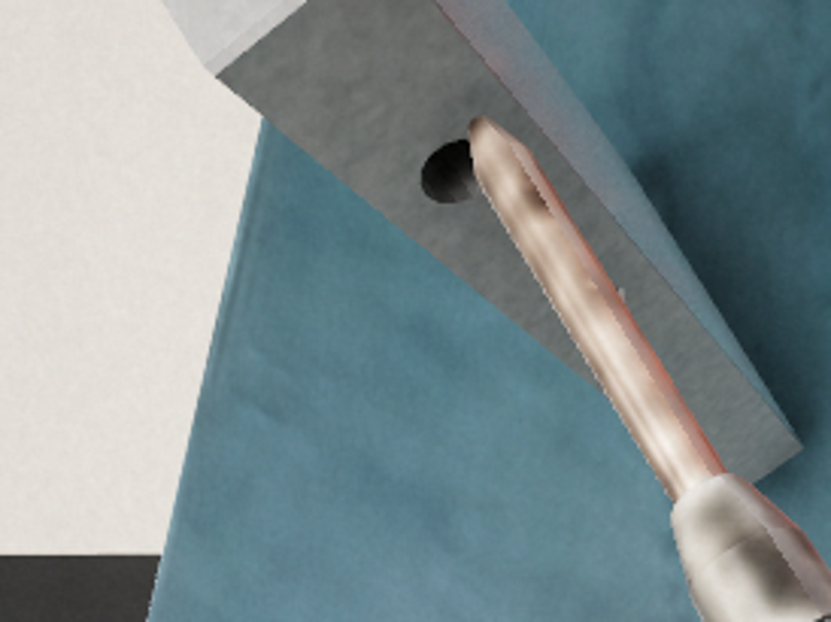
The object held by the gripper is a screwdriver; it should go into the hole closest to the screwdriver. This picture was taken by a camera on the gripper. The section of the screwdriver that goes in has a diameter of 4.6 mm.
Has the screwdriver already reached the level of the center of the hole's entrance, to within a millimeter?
No
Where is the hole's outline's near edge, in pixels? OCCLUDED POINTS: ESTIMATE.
(442, 145)
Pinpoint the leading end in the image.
(480, 127)
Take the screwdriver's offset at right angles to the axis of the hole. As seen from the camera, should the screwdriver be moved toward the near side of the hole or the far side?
far
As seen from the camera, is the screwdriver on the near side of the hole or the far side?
near
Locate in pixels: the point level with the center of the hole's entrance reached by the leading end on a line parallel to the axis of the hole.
(454, 85)
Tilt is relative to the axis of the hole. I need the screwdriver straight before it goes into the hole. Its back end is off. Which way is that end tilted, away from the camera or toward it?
Toward the camera.
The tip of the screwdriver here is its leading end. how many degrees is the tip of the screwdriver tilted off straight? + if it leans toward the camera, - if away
-5°
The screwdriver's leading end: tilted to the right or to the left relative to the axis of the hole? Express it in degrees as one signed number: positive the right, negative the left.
+1
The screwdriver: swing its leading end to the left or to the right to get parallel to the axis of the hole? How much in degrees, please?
Left, 1°
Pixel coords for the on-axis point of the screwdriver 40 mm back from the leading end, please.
(749, 569)
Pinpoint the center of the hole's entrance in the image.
(459, 172)
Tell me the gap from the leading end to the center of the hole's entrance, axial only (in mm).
3.7 mm
